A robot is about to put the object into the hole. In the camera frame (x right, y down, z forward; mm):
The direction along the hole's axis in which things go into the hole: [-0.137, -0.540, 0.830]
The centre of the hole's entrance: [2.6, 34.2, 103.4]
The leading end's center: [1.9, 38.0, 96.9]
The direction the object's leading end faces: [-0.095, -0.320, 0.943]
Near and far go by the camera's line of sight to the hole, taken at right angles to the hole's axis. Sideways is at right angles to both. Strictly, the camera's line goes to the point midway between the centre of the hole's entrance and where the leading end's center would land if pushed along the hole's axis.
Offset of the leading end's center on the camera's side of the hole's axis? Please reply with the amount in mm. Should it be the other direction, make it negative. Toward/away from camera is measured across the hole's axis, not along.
0.5
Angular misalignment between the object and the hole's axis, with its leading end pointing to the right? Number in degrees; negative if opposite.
0
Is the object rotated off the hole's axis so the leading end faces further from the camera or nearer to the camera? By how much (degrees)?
Further, 14 degrees
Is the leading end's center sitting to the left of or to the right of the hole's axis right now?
Left
